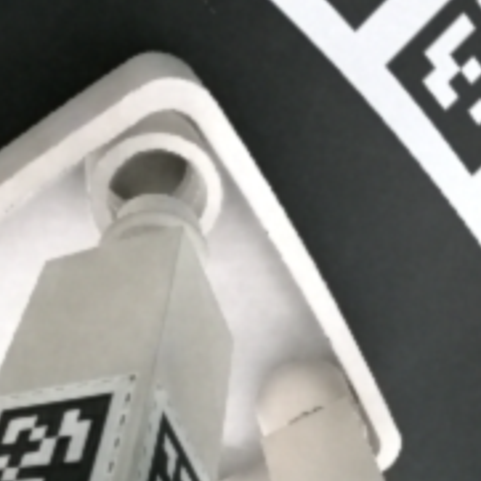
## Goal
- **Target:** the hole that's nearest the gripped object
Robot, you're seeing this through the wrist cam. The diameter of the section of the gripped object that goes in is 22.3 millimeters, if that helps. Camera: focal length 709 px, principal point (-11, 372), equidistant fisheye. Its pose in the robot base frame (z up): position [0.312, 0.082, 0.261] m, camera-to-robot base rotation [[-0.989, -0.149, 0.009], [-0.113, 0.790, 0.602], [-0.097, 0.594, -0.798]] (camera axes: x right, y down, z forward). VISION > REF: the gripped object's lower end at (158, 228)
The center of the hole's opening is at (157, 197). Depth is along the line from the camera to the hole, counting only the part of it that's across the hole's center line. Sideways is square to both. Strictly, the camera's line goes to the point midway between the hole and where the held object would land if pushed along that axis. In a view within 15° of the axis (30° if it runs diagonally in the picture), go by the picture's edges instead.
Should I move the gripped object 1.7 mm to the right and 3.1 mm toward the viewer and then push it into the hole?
Not yet. Tilt the gripped object's rear end 16° to the right and 6° toward the viewer, pivoting on its leading end. Then make that move, and guide it straight in.

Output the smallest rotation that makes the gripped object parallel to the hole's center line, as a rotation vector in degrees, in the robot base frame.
[12, -11, 0]

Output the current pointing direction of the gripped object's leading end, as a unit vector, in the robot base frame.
[-0.20, -0.21, -0.96]

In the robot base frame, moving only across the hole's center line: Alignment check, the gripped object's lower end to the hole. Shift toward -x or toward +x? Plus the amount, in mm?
-x, 0.1 mm

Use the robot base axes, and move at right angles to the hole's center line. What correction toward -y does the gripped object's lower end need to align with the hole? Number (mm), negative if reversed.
3.5

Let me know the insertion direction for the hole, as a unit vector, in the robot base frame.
[0.00, 0.00, -1.00]
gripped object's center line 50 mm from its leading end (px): (119, 387)
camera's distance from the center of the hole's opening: 17.3 cm
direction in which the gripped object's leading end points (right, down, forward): [0.31, -0.71, 0.63]
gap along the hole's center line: 10.7 mm
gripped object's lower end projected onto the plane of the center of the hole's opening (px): (153, 210)
